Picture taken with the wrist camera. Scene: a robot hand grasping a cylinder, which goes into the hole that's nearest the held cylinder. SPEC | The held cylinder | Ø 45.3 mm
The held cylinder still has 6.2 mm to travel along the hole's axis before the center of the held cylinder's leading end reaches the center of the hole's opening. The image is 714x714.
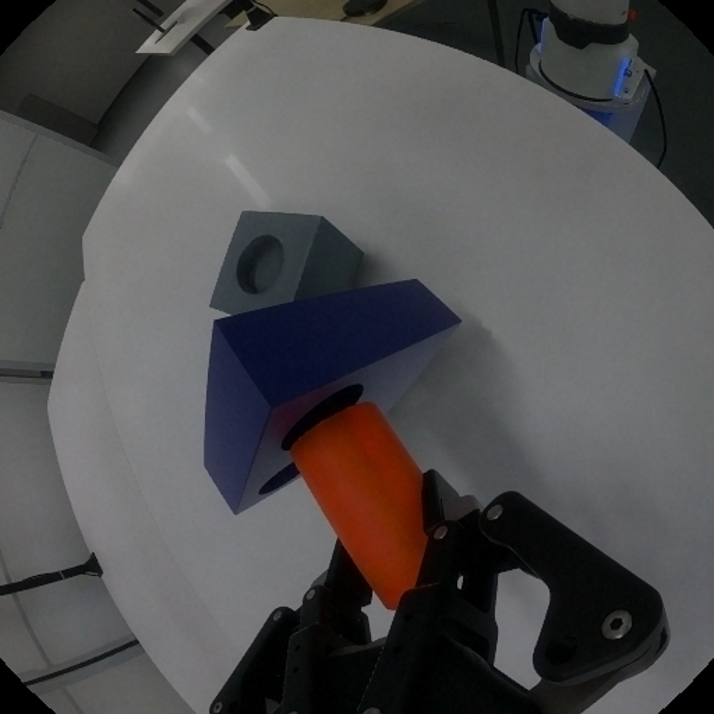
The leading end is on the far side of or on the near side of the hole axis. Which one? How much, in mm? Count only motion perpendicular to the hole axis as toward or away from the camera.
Unclear from this view: somewhere between 1.0 mm to the far side and 12.0 mm to the far side. A closer look or another angle would help.

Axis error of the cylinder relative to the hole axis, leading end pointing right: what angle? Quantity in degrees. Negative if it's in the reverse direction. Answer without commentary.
7

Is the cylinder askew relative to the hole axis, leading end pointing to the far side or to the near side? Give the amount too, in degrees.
Far side, 3 degrees

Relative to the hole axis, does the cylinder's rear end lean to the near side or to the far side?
Near side

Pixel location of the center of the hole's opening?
x=323, y=419

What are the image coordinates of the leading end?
x=333, y=430

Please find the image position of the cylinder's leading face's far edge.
x=340, y=439

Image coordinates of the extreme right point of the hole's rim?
x=363, y=387

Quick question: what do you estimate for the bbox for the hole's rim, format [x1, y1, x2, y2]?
[280, 383, 363, 450]

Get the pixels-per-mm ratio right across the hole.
2.2

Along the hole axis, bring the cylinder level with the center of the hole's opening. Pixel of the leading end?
x=325, y=420
